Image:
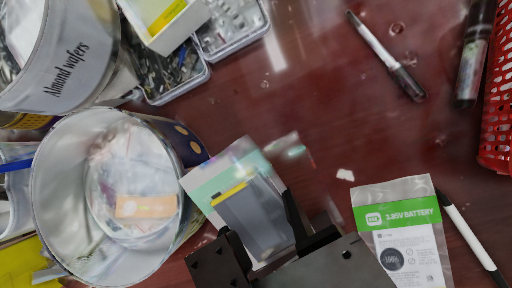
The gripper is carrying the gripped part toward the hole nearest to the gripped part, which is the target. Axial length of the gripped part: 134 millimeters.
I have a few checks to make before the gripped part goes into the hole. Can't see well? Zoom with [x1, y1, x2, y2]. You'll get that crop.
[190, 78, 400, 288]
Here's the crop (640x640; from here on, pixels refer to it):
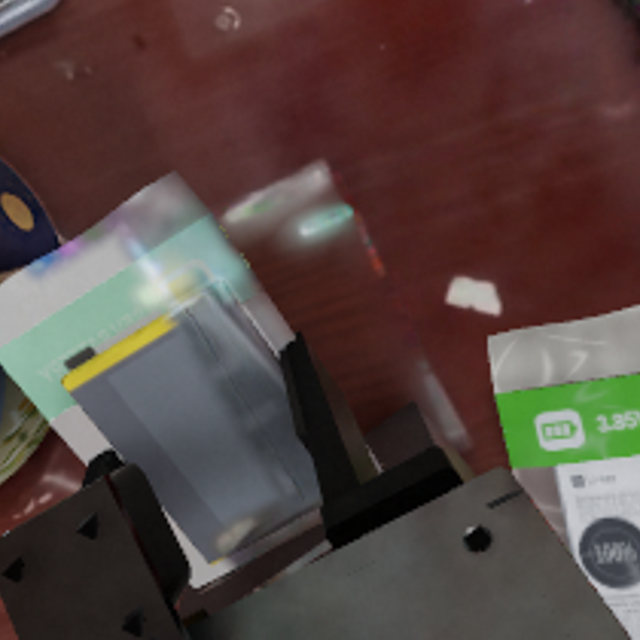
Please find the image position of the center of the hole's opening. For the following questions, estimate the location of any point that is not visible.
[286, 573]
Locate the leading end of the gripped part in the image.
[293, 539]
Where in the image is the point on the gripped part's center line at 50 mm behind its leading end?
[213, 437]
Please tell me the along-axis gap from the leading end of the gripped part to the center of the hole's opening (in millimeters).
6.3 mm
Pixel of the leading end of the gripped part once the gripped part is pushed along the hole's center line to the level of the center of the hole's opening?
[304, 554]
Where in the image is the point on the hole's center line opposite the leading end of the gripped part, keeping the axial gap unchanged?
[274, 557]
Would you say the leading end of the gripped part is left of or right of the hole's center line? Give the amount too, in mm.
Right, 8.9 mm
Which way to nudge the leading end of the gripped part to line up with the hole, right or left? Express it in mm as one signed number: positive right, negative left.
-8.9
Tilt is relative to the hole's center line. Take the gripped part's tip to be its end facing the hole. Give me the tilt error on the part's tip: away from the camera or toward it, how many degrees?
Away from the camera, 17°
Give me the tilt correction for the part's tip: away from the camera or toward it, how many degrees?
Toward the camera, 17°
